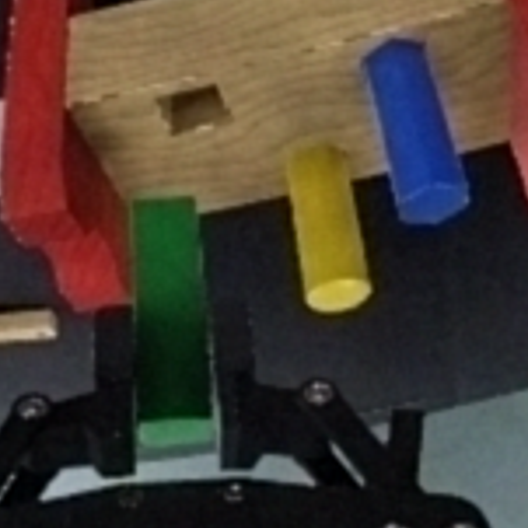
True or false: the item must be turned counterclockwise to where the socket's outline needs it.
True

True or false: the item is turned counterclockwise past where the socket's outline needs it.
False

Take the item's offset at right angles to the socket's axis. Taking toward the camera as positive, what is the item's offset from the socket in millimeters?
-5.8 mm

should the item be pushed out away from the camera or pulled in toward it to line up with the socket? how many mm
pulled in toward the camera, 5.8 mm

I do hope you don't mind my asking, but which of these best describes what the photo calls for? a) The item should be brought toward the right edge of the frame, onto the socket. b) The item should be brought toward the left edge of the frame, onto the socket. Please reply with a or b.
a
